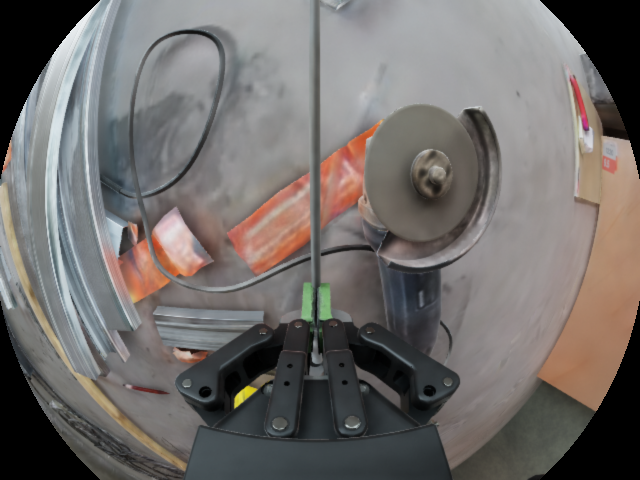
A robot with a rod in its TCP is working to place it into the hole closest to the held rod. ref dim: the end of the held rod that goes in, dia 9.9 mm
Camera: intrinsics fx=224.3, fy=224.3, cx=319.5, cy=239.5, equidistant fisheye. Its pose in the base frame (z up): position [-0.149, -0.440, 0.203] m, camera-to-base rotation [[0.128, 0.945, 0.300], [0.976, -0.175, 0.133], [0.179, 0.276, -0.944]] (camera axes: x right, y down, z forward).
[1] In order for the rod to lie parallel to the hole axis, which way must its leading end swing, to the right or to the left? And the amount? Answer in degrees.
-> left, 3°

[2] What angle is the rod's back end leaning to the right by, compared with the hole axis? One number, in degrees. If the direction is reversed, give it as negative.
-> -3

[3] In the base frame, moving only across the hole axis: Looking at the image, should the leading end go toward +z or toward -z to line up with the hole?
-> -z

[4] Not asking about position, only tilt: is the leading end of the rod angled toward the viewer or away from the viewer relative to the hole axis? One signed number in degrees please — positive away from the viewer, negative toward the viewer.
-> 7

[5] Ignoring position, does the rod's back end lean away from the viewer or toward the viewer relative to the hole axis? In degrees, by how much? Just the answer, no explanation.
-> toward, 7°

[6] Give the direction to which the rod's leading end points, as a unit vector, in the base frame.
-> [0.99, -0.11, -0.11]

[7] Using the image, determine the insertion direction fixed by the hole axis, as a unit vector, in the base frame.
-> [0.98, -0.18, 0.00]

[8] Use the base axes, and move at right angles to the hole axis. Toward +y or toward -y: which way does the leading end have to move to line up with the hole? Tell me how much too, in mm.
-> -y, 1.4 mm

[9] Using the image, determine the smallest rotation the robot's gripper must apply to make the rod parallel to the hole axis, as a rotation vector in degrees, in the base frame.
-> [-1, -6, -4]
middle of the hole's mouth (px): (315, 361)
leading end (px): (317, 360)
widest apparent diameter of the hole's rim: 15 px
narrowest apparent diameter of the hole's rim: 10 px
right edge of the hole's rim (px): (322, 362)
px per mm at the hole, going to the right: 1.1
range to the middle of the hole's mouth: 21.8 cm
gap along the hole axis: 3.9 mm
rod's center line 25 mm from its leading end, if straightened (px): (318, 341)
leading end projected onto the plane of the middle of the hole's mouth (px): (317, 363)
